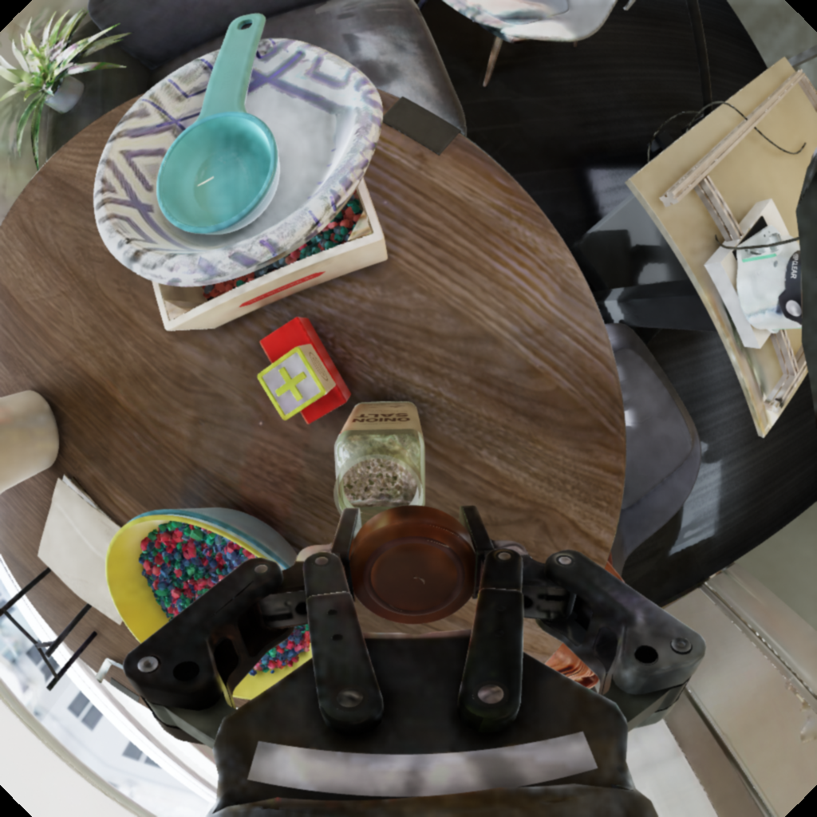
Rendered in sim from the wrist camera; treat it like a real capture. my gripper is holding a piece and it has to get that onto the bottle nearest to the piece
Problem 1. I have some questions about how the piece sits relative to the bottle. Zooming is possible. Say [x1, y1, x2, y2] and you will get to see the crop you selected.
[250, 400, 540, 690]
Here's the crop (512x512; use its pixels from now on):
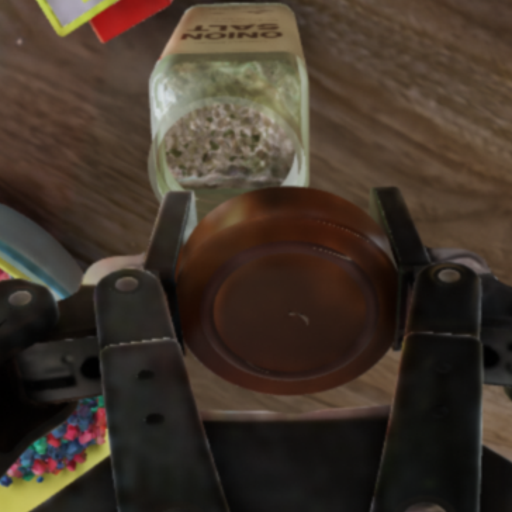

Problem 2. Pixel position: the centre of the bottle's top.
[226, 170]

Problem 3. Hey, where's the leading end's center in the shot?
[288, 281]

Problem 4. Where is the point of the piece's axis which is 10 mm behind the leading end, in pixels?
[289, 309]

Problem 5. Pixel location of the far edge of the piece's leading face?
[284, 363]

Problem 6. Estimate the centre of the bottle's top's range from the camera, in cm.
16.5 cm

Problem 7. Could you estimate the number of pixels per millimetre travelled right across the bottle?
4.1

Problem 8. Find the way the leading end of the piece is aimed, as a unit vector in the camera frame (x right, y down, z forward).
[-0.02, -0.20, 0.98]

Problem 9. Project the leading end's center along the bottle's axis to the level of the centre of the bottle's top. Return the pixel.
[283, 209]

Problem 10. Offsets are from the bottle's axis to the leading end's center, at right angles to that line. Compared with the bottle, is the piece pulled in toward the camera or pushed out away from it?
Pushed out

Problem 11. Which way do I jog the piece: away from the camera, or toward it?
toward

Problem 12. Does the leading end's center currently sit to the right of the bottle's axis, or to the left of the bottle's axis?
right

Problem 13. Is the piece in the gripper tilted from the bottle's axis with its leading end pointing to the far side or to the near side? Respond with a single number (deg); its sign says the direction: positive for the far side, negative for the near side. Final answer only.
0.8
